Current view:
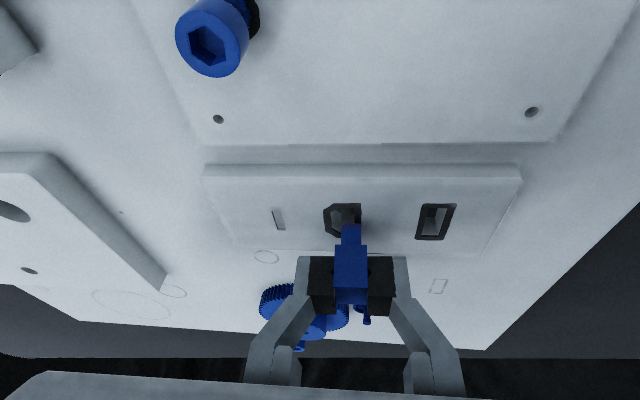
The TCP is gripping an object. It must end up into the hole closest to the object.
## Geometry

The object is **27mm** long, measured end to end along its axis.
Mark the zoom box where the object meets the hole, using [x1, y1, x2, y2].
[290, 190, 420, 320]
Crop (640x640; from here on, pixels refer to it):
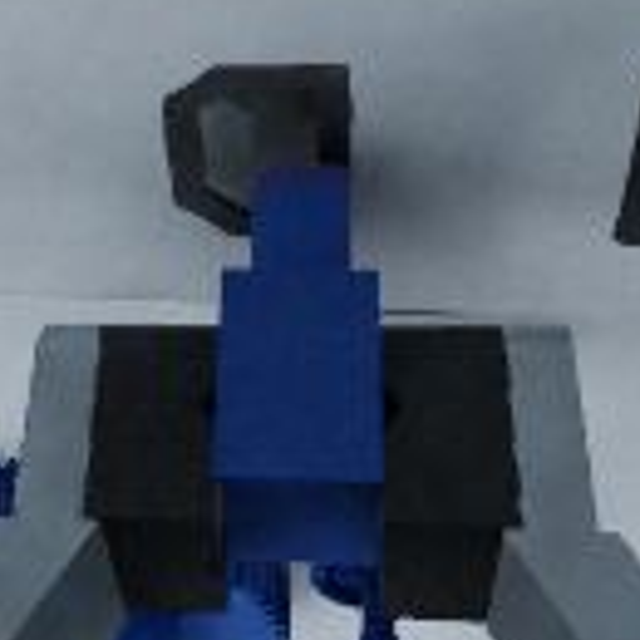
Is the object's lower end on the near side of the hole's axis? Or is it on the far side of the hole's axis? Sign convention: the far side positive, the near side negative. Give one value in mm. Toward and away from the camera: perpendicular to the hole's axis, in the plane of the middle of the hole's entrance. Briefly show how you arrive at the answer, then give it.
Leading end at (303, 213), hole at (259, 156)
Gap along the axis ≈ 2.6 mm
Pushed straight in, it lands at (304, 188)
Its miss has a component of 30.0 px to the far side
Scale that way ≈ 6.93 px/mm
Offset = 30.0 / 6.93 = 4.3 mm
Answer: 4.3
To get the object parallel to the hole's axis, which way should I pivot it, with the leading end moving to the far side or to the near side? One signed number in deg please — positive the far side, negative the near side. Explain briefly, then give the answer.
If it were straight, the object would be seen about 55° from end-on
It's seen about 62° from end-on
Its rear end leans 62 - 55 = 7° to the far side, so its leading end points to the near side
Answer: 7
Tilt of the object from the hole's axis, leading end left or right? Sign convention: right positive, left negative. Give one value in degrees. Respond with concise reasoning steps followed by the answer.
Leading end at (303, 213)
20 mm back along its center line: (301, 438)
If it were straight, that would be at (296, 425)
The difference has a component of 6.1 px right
At about 12.88 px/mm, that's 6.1 / 12.88 = 0.5 mm
Its rear end leans asin(0.5 / 20) = 1° that way, so its leading end points left
Answer: -1
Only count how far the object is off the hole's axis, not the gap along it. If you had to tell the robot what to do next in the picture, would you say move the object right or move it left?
I'd say move it left.
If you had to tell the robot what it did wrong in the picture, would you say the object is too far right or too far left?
I'd say it's too far right.
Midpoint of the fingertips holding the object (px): (303, 346)
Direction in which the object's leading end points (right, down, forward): [0.07, -0.83, 0.56]
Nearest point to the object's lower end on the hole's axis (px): (257, 180)
